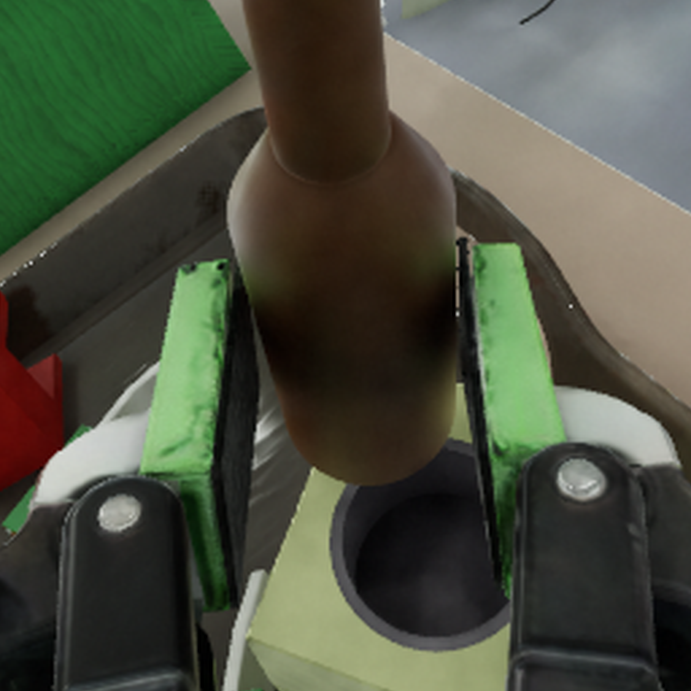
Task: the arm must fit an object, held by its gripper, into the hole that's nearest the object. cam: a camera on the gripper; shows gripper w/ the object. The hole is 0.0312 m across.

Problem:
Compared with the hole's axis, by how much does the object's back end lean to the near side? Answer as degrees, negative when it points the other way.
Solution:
3
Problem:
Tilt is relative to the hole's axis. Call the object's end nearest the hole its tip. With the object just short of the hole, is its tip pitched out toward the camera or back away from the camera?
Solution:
Back away from the camera
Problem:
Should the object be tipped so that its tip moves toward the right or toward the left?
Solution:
Its tip should move toward the right.
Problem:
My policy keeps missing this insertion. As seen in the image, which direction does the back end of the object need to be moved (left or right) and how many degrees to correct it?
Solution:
Left, 2 degrees
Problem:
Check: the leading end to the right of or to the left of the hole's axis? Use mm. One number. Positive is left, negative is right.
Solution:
6.4
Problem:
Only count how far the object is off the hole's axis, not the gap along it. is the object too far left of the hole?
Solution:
yes
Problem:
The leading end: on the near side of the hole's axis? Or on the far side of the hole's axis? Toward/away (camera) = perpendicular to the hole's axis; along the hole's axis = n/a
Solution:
Far side
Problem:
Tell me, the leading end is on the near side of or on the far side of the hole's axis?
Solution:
Far side
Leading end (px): (369, 400)
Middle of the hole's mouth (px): (434, 537)
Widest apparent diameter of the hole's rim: 190 px
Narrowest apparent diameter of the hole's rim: 185 px
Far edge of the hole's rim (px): (416, 449)
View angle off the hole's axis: 20 degrees
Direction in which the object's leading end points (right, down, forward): [0.08, 0.64, 0.77]
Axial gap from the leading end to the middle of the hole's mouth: 23.5 mm
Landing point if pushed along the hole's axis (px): (382, 460)
